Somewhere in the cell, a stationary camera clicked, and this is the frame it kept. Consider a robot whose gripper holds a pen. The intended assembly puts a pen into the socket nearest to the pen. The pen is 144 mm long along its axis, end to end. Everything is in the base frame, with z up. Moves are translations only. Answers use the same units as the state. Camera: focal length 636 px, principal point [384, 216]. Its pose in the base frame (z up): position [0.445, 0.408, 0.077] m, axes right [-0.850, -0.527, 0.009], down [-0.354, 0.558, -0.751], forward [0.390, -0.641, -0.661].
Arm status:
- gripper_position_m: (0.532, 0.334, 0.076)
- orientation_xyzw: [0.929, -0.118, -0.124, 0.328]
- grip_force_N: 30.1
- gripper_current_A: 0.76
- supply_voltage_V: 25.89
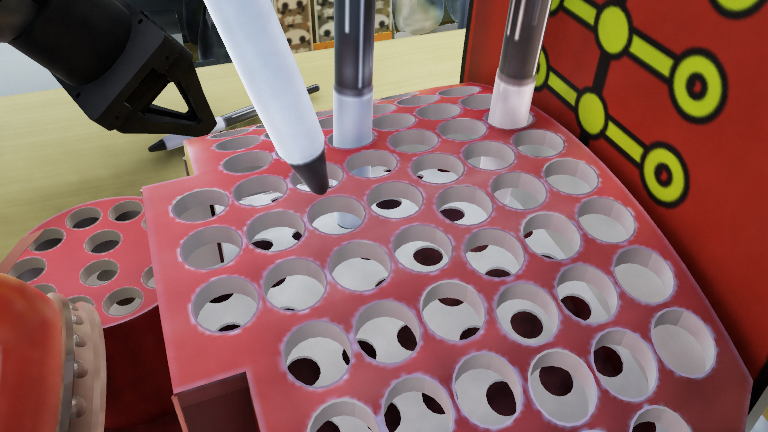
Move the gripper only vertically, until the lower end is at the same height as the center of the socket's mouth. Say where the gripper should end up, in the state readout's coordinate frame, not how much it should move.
(0.532, 0.334, 0.068)
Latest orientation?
[0.929, -0.118, -0.124, 0.328]
